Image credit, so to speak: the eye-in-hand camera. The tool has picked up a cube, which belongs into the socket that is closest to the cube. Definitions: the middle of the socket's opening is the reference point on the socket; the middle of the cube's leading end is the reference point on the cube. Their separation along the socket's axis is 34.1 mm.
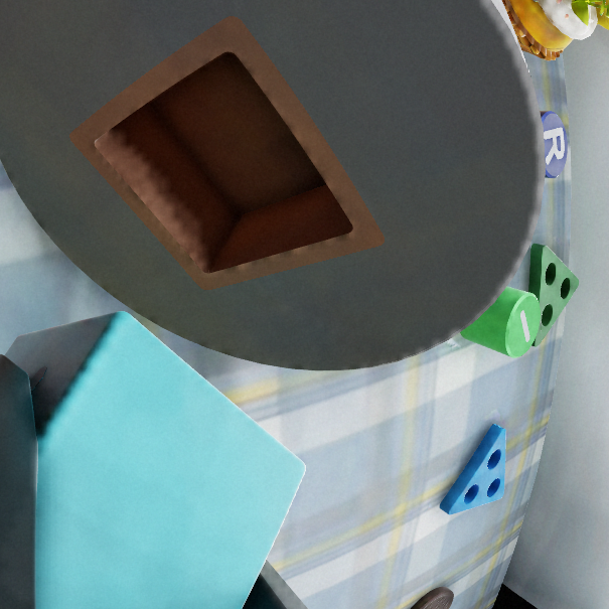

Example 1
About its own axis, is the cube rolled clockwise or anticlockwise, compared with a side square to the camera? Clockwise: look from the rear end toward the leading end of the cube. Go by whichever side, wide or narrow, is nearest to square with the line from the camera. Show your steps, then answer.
Across its leading end, its midline runs from [59, 320] to [228, 453]
Square to the camera, that would run from [48, 335] to [256, 452]
So it's rolled about 29° clockwise
Final answer: clockwise

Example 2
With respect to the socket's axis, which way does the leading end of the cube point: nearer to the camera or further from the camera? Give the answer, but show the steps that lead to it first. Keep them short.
If it were straight, the cube would be seen about 67° from end-on
It's seen about 74° from end-on
Its rear end leans 74 - 67 = 7° further from the camera, so its leading end points nearer to the camera
Final answer: nearer

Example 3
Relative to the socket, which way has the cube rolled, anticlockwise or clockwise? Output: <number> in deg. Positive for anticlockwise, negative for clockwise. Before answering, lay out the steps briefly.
Across its leading end, its midline runs from [59, 320] to [228, 453]
Matched to the socket, that would run from [62, 320] to [224, 453]
So it's rolled about 3° anticlockwise
Final answer: +3

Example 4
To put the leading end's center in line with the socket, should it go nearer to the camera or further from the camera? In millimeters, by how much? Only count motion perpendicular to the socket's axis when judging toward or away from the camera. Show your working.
Leading end at [151, 395], socket at [216, 181]
Gap along the axis ≈ 34.1 mm
Pushed straight in, it lands at [248, 221]
Its miss has a component of 18.4 px further from the camera
Scale that way ≈ 4.55 px/mm
Offset = 18.4 / 4.55 = 4.0 mm
Final answer: nearer, 4.0 mm

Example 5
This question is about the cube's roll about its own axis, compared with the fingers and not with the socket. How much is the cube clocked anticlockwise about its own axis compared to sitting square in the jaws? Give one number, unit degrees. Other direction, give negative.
+2
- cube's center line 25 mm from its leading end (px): [49, 574]
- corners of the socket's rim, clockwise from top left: [91, 142], [230, 48], [356, 231], [205, 274]
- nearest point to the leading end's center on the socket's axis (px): [104, 350]
